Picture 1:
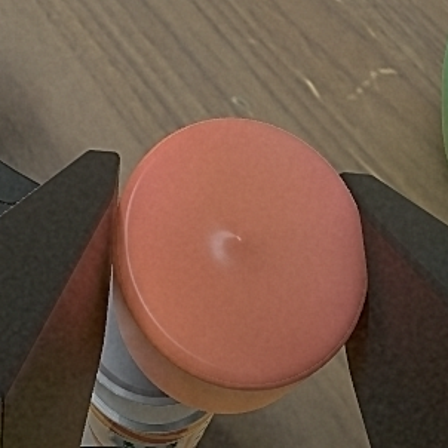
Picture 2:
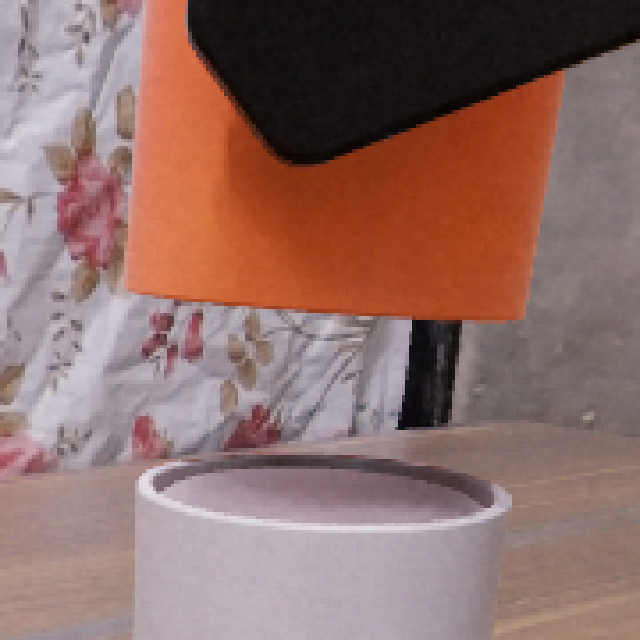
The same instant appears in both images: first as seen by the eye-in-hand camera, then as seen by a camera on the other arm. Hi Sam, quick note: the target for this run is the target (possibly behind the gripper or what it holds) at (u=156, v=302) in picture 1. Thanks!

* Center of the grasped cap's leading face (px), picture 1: [219, 287]
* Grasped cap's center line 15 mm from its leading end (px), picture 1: [231, 260]
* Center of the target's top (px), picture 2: [320, 484]
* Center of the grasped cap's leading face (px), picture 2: [319, 303]
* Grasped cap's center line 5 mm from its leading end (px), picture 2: [328, 226]
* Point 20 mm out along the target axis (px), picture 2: [347, 156]
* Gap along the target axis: 11 mm
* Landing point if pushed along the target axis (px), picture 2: [307, 463]
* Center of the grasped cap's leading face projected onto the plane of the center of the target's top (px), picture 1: [212, 307]
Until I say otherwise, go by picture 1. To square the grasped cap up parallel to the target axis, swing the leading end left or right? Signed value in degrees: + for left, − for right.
-0.2
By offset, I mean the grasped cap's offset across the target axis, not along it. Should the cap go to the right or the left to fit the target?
It should go to the left.
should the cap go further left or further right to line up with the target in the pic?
further left
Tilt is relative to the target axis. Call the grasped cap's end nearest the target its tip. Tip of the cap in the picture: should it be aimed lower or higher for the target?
lower
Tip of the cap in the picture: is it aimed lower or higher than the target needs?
higher
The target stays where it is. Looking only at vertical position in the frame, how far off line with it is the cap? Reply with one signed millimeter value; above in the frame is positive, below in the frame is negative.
-1 mm
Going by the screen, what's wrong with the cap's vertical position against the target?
It's low
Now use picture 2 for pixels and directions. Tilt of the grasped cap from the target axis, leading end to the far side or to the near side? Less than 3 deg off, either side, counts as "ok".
ok
